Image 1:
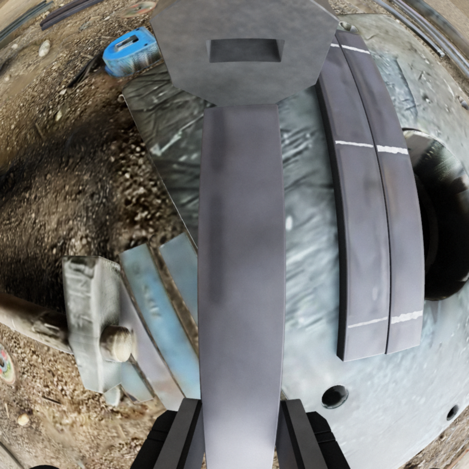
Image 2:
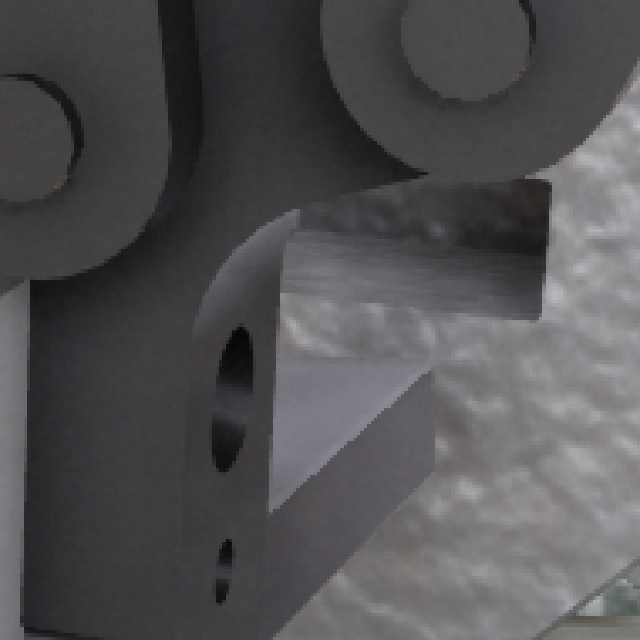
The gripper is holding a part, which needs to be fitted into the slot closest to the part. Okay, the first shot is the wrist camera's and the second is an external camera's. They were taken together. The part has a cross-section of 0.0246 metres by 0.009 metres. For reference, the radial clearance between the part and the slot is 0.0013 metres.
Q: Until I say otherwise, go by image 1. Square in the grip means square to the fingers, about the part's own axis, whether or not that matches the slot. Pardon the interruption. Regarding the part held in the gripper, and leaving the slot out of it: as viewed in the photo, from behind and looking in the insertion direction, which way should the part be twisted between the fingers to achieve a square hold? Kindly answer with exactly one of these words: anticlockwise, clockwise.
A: clockwise

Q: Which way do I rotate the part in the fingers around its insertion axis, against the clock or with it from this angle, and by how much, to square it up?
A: With the clock, 6°

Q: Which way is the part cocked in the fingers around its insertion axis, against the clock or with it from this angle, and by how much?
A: Against the clock, 6°

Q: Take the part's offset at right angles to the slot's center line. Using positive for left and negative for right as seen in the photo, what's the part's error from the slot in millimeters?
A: +2.6 mm

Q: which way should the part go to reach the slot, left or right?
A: right

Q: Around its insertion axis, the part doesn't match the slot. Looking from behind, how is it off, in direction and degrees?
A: Counter-clockwise by 6°

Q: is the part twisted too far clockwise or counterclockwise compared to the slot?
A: counterclockwise

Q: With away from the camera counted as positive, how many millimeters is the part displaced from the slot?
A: 10.0 mm
